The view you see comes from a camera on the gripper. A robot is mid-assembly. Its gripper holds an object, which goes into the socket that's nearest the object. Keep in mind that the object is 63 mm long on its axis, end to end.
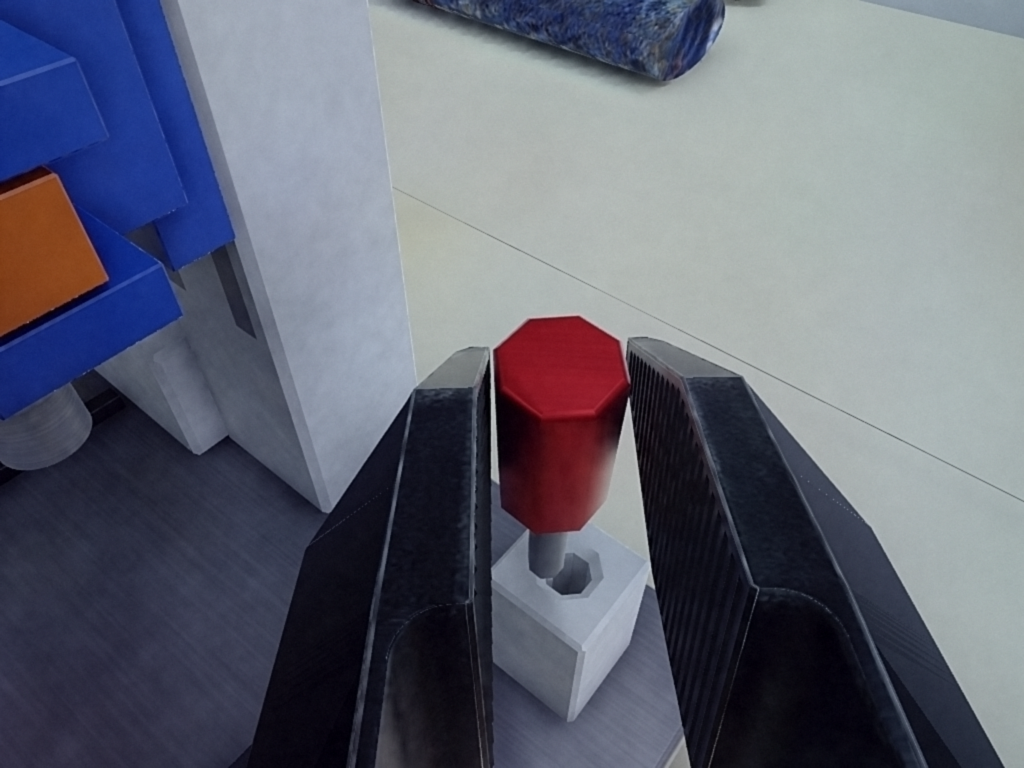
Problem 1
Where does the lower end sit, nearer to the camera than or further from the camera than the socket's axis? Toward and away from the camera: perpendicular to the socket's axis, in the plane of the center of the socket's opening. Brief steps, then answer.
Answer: Lower end at (544, 572), socket at (568, 568)
Gap along the axis ≈ 7.8 mm
Pushed straight in, it lands at (543, 593)
Its miss has a component of 27.8 px nearer to the camera
Scale that way ≈ 4.72 px/mm
Offset = 27.8 / 4.72 = 5.9 mm
So: Nearer
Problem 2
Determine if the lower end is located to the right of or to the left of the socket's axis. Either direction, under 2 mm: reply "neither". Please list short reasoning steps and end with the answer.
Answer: Lower end at (544, 572), socket at (568, 568)
Gap along the axis ≈ 7.8 mm
Pushed straight in, it lands at (543, 593)
Its miss has a component of 22.3 px to the left
Scale that way ≈ 5.24 px/mm
Offset = 22.3 / 5.24 = 4.3 mm
So: Left
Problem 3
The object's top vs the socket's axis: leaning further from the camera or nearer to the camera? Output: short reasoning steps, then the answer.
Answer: Lower end at (544, 572)
50 mm back along its center line: (556, 424)
If it were straight, that would be at (558, 381)
The difference has a component of 40.4 px nearer to the camera
At about 5.72 px/mm, that's 40.4 / 5.72 = 7.1 mm
Its top leans asin(7.1 / 50) = 8° that way, so its lower end points further from the camera
So: Nearer
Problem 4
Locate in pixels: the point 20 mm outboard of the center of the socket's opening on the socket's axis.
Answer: (574, 509)
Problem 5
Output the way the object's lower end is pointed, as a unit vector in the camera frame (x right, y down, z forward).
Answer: [0.01, 0.58, 0.81]
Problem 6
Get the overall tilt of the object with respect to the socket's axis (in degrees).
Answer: 8°
